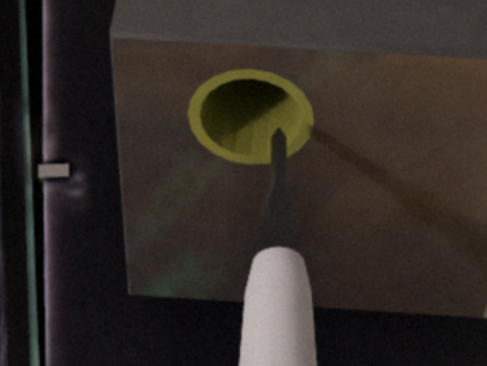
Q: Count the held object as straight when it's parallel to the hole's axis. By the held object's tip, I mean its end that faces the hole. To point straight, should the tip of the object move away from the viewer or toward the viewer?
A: away
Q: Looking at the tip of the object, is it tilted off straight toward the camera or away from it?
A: Toward
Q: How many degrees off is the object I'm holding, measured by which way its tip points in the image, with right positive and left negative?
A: -4°
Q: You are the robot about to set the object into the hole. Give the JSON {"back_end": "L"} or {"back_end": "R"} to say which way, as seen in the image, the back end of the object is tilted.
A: {"back_end": "R"}
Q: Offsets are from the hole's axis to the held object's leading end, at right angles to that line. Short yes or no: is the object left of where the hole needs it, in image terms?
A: No
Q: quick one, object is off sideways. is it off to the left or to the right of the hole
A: to the right
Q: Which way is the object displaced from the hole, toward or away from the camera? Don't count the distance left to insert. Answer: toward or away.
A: toward
